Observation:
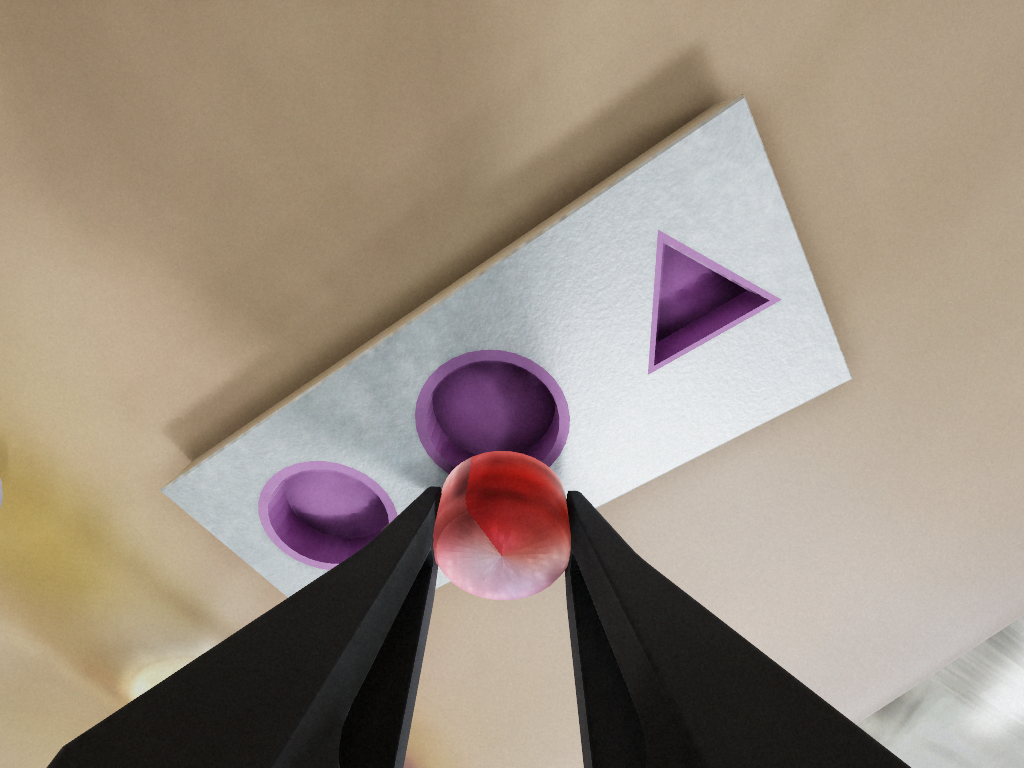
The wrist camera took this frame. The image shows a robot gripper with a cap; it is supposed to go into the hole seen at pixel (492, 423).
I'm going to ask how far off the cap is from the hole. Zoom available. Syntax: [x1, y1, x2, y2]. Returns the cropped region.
[310, 310, 680, 680]
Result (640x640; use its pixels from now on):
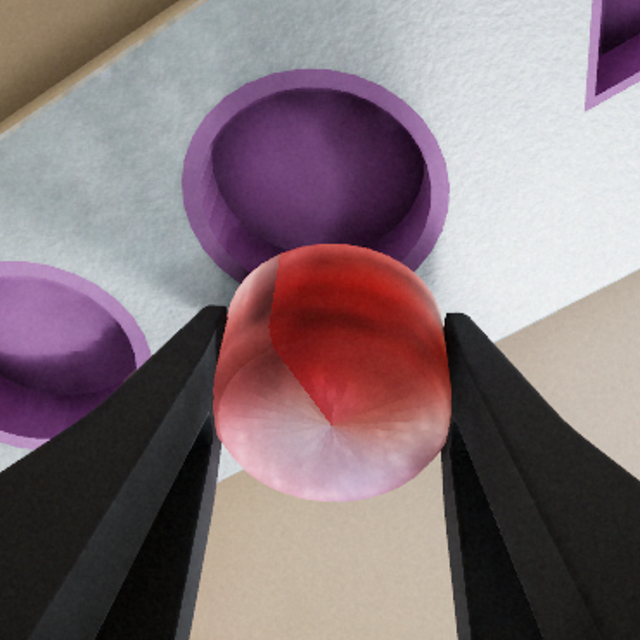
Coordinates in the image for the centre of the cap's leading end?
(335, 333)
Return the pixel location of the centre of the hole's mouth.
(316, 196)
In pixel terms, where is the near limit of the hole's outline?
(319, 86)
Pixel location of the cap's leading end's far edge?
(331, 413)
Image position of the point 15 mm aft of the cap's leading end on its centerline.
(333, 412)
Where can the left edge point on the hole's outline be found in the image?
(198, 191)
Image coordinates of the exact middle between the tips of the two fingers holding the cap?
(335, 342)
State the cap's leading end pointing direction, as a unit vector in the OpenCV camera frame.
[0.00, -0.46, 0.89]
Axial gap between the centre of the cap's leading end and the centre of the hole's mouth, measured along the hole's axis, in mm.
4.8 mm
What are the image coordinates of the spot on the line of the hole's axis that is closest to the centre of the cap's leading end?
(315, 212)
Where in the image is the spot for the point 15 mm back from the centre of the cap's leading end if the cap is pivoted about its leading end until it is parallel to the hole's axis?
(334, 407)
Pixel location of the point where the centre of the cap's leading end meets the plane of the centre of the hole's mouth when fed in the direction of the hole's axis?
(335, 313)
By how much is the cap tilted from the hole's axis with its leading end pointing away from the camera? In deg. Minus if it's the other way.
-3
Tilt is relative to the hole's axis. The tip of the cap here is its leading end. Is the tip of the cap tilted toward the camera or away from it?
toward
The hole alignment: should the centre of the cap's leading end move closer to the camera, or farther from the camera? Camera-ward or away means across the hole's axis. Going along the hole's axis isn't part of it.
closer
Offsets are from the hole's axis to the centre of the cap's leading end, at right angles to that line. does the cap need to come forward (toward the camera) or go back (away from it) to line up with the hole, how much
forward, 20.5 mm
